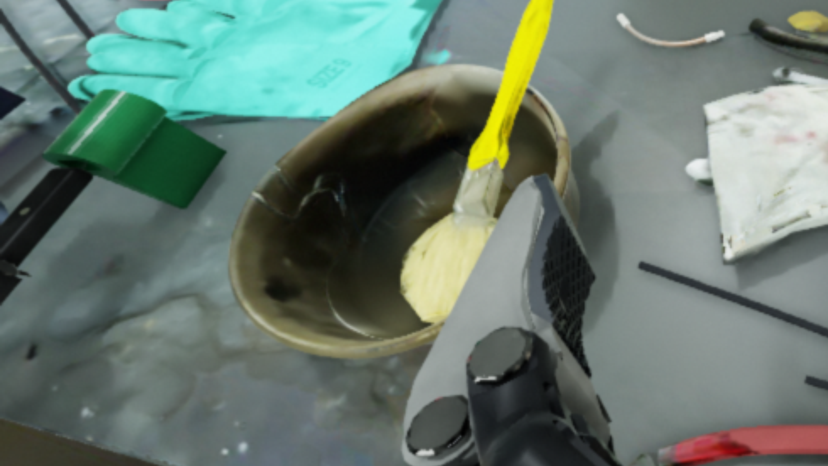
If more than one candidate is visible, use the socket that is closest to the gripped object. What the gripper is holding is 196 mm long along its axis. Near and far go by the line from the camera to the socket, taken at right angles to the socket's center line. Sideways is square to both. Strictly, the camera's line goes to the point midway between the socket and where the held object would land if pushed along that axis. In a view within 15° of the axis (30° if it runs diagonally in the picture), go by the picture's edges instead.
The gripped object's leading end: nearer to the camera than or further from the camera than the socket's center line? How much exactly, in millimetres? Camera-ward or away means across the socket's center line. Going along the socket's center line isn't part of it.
Can't tell exactly from this view: somewhere between 5.0 mm nearer and 8.0 mm further. A closer look or another angle would help.
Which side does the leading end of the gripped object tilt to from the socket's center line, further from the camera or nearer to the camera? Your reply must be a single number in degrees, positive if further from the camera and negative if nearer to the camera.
+1
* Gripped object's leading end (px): (75, 169)
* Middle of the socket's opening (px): (80, 165)
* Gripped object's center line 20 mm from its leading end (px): (49, 200)
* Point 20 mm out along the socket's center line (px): (54, 195)
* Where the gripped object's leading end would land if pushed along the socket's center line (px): (79, 165)
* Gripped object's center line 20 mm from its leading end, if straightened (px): (49, 200)
